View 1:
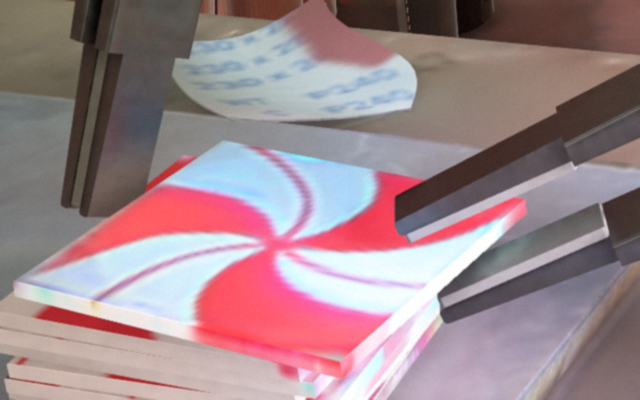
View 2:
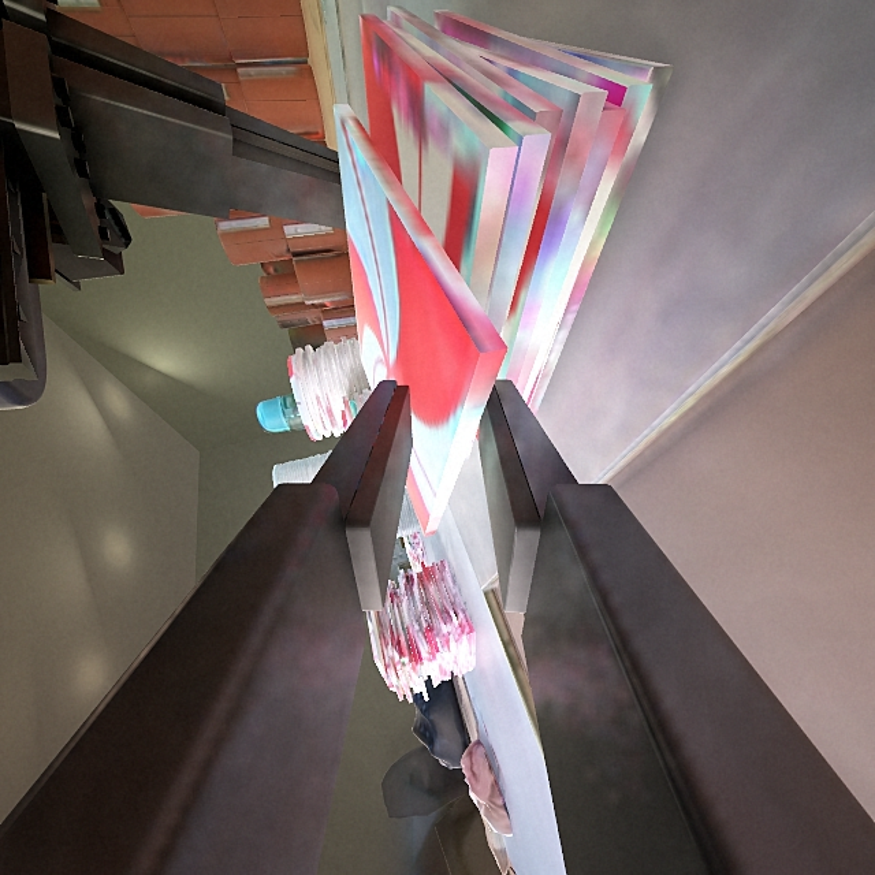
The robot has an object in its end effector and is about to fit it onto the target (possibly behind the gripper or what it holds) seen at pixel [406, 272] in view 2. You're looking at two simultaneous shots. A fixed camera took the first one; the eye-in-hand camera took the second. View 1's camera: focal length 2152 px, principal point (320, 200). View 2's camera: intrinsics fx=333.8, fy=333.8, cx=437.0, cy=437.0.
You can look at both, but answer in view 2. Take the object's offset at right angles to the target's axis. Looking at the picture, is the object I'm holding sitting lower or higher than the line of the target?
lower
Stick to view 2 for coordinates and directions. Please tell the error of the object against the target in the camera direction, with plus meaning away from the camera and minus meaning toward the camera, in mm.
-9.6 mm
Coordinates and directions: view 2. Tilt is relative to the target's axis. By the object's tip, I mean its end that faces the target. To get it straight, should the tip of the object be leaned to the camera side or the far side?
Lean it 4.2° to the camera side.
